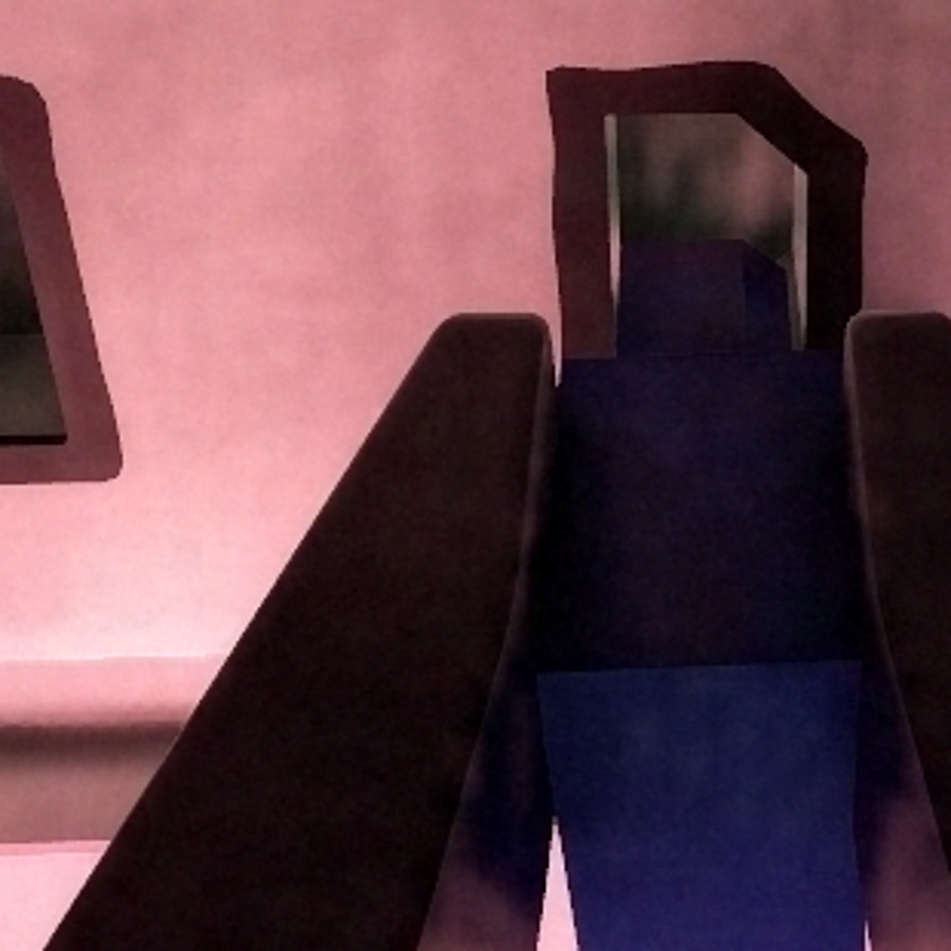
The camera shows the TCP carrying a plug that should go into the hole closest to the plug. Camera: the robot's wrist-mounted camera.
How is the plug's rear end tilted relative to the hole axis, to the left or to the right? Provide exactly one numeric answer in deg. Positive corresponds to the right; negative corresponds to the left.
-1
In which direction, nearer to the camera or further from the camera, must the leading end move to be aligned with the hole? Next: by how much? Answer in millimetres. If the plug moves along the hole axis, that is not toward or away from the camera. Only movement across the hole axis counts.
nearer, 4.3 mm
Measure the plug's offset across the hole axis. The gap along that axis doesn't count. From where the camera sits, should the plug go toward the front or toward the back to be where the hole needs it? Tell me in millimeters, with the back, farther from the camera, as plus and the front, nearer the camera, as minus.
-4.3 mm
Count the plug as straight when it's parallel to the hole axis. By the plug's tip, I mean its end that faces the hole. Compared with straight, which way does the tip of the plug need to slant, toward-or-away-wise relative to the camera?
Away from the camera
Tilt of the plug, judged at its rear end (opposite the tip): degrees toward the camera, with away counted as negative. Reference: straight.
-7°
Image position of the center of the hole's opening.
[709, 273]
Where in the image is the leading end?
[709, 367]
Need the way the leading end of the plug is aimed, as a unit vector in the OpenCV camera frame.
[-0.04, -0.60, 0.80]
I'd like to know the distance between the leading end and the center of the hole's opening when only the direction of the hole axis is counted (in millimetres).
2.1 mm
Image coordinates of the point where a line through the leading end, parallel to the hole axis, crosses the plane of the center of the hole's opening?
[709, 343]
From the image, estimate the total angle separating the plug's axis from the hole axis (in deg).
8°
